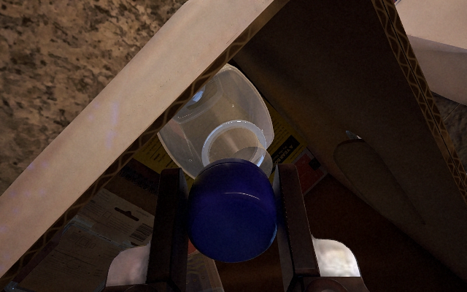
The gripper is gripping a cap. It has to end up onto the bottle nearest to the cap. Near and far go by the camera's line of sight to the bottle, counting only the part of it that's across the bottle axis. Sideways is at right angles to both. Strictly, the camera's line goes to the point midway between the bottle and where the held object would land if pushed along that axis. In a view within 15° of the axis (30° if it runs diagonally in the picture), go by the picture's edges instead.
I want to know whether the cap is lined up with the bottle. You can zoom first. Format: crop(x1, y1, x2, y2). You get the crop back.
crop(110, 100, 280, 270)
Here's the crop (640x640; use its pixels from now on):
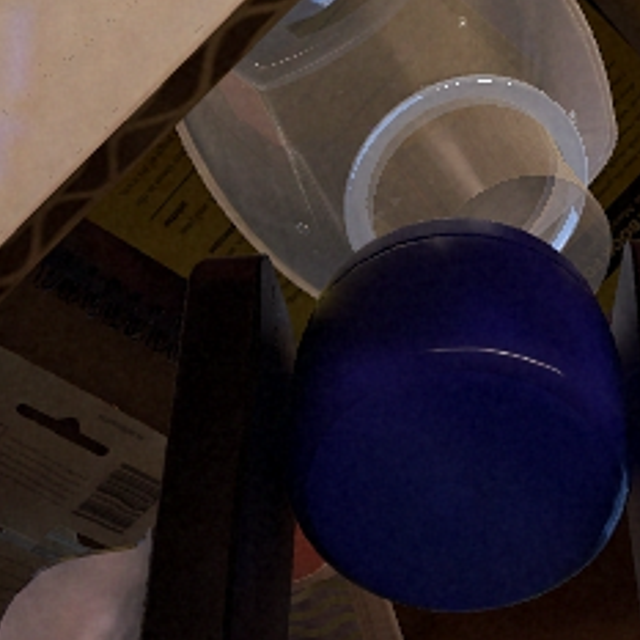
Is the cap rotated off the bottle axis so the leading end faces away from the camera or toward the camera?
away
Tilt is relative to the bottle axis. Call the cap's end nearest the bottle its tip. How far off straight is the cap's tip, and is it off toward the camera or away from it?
8.5°, away from the camera
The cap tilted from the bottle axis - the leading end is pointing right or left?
right
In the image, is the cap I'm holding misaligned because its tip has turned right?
Yes
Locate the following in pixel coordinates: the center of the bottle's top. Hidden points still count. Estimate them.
x=521, y=266
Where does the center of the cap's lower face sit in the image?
x=457, y=344
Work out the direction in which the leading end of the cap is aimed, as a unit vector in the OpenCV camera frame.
[-0.02, -0.42, 0.91]
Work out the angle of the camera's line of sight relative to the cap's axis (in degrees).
34.5
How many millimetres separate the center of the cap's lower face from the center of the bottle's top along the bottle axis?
12 mm
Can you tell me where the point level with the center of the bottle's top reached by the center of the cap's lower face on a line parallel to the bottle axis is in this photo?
x=424, y=285
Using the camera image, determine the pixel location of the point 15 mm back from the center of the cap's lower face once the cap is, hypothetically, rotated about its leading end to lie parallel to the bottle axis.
x=508, y=435
